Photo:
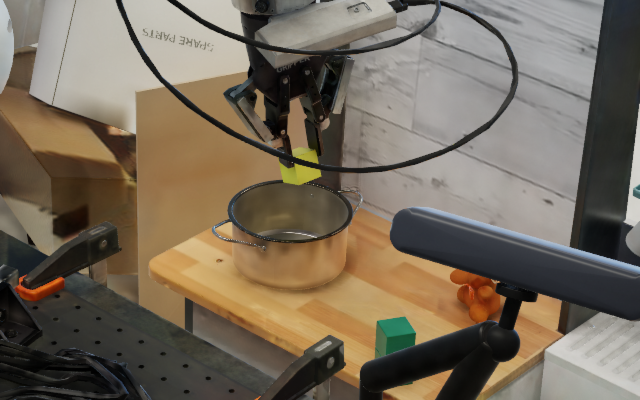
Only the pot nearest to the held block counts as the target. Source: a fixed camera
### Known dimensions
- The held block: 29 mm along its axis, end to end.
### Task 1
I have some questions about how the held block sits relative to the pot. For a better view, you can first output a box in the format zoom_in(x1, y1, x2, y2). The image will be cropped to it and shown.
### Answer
zoom_in(220, 100, 430, 310)
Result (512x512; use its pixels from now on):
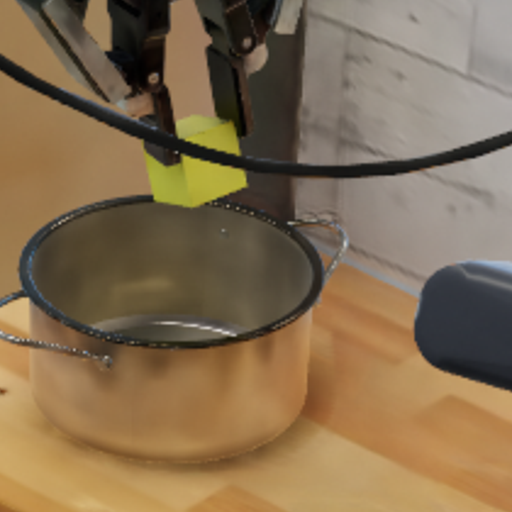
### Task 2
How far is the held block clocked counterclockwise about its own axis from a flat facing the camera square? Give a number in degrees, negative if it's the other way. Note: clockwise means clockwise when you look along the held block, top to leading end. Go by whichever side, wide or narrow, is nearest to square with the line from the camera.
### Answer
+32.5
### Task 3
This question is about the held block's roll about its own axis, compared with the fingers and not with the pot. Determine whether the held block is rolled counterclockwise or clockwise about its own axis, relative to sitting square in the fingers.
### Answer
Counterclockwise
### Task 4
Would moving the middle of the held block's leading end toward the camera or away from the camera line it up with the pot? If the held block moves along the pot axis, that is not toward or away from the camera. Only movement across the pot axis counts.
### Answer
Toward
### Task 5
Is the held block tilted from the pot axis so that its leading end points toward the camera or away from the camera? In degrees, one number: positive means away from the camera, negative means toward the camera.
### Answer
-13.6
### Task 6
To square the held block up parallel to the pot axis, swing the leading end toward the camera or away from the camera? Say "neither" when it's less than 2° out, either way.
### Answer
Away
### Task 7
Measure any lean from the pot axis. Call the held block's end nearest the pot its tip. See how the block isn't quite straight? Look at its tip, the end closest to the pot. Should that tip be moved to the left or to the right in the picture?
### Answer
Left
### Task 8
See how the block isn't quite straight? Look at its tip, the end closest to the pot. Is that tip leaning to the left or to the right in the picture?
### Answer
Right
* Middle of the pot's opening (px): (171, 267)
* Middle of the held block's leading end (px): (200, 193)
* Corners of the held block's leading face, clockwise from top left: (153, 201), (208, 179), (248, 186), (192, 208)
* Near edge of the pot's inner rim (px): (169, 340)
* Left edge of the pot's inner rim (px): (29, 263)
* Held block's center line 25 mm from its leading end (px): (188, 137)
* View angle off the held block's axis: 75.0°
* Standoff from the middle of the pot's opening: 3.15 cm
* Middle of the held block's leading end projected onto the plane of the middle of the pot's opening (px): (198, 258)
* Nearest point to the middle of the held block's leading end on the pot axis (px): (173, 202)
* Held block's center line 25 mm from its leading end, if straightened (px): (202, 141)
